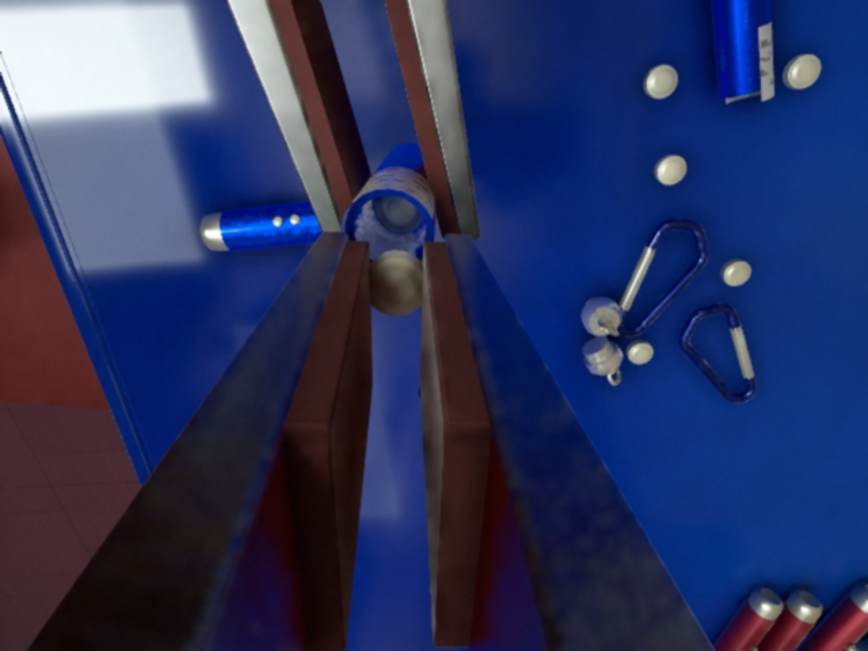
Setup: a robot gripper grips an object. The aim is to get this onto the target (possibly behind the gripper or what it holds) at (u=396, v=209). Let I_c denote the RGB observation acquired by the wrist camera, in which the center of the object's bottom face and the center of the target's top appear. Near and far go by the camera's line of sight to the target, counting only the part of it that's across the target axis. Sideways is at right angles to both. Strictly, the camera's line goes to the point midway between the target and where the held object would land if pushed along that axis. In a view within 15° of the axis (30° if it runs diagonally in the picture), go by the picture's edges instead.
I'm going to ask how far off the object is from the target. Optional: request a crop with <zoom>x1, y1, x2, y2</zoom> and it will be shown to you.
<zoom>290, 150, 490, 350</zoom>
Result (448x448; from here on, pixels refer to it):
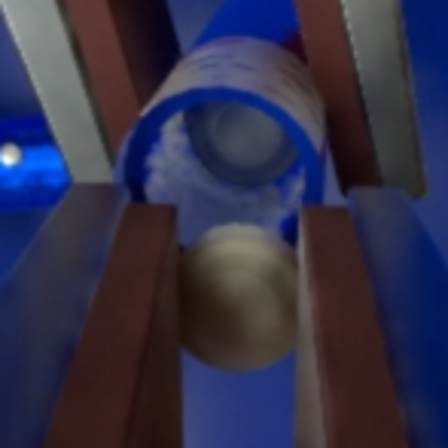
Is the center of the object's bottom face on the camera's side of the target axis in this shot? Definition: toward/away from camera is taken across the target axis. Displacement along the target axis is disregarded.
no
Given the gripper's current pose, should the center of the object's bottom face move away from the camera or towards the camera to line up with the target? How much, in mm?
towards, 5.1 mm
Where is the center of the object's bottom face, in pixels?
(239, 289)
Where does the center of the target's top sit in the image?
(238, 132)
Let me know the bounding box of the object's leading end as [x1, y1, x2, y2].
[168, 221, 309, 354]
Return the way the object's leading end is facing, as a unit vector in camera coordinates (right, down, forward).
[-0.04, -0.44, 0.90]
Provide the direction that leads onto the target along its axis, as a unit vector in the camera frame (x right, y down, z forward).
[0.04, -0.43, 0.90]
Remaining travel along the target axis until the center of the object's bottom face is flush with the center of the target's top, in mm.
Hard to tell when looking along the axis: roughly 11 to 22 mm. A look from the side would settle it.
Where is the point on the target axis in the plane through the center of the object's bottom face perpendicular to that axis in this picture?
(208, 196)
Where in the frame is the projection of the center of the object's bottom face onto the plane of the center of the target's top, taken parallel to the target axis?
(262, 211)
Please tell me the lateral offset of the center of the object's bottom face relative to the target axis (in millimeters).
6.3 mm
